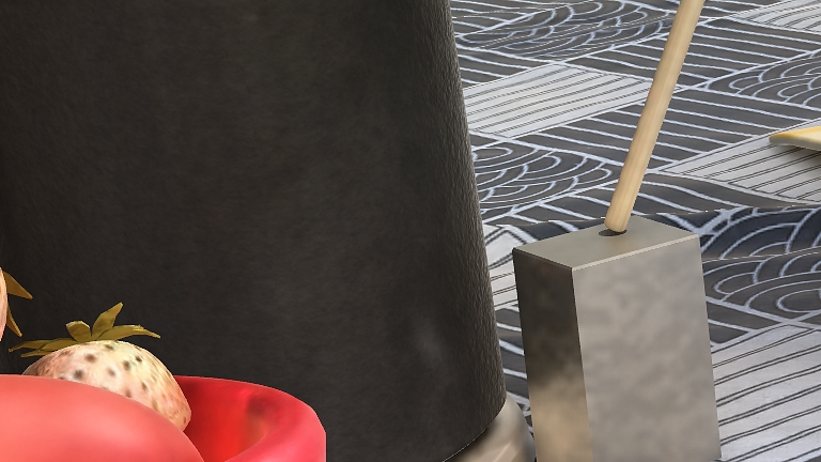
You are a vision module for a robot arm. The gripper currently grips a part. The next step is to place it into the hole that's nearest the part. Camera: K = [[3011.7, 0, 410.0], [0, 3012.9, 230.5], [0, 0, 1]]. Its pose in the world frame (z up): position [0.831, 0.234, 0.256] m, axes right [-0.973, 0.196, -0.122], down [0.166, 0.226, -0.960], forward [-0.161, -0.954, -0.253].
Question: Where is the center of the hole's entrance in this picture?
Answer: [612, 232]
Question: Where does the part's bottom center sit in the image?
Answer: [614, 227]
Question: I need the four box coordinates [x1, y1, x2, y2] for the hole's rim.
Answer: [598, 228, 627, 236]
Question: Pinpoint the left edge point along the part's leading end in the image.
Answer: [603, 224]
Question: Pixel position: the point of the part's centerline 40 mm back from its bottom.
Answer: [671, 60]
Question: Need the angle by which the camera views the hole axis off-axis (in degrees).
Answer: 75 deg
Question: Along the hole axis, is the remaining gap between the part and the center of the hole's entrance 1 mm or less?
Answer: yes
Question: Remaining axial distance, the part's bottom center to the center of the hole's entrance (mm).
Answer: 1.0 mm
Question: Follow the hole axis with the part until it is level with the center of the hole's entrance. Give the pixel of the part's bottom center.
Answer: [614, 231]
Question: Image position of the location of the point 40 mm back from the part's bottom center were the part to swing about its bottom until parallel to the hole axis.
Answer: [594, 46]
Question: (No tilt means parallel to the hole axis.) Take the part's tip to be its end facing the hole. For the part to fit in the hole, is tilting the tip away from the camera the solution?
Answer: No
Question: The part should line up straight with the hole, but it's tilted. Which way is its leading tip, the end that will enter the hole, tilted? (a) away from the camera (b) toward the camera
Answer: a
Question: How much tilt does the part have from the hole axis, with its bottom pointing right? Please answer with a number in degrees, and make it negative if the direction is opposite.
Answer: -23
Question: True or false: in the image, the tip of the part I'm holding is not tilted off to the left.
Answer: False
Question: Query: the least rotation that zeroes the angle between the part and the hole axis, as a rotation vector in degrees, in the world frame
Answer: [13, 21, 0]
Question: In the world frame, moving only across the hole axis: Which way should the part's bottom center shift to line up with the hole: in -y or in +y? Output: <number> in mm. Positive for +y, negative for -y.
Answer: +0.1
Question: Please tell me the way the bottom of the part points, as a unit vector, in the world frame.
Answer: [0.36, -0.22, -0.91]
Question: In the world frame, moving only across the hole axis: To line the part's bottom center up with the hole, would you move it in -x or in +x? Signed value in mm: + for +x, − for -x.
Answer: +0.4
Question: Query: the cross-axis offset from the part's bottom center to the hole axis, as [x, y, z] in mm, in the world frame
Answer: [0.4, 0.1, 0.0]
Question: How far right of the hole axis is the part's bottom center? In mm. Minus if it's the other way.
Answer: +0.4
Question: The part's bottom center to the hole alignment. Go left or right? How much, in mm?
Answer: left, 0.4 mm
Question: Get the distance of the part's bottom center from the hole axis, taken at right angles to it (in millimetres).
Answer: 0.4 mm
